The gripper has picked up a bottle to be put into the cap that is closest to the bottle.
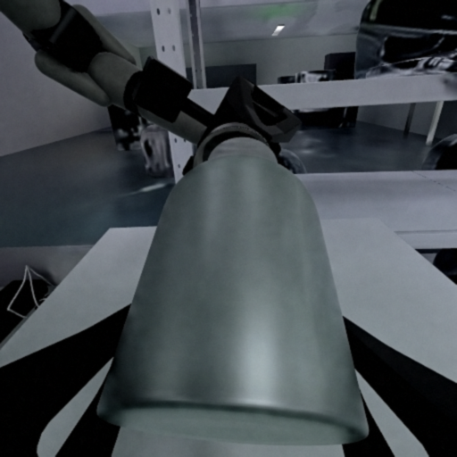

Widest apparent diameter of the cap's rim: 75 px
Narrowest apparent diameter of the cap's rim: 74 px
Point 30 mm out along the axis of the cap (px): (231, 185)
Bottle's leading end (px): (242, 170)
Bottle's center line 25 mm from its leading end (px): (240, 197)
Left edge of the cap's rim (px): (196, 169)
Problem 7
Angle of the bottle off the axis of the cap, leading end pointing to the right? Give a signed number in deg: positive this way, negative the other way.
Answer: 1
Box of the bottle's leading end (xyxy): [207, 137, 277, 197]
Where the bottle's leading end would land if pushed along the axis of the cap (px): (242, 166)
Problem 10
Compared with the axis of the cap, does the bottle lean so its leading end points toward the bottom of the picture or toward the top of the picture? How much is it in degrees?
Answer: 20° up
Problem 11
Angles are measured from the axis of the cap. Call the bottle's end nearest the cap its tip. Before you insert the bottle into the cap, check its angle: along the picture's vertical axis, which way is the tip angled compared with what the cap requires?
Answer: Up
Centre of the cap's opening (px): (233, 170)
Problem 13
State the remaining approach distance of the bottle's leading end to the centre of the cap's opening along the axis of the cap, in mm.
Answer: Can't tell exactly when looking along the axis: about 0 to 17 mm. A side view would help.
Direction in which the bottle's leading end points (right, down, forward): [0.06, -0.73, 0.68]
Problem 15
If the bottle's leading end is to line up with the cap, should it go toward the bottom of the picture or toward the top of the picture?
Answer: Down
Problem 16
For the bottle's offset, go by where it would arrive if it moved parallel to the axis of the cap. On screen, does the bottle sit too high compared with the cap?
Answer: Yes
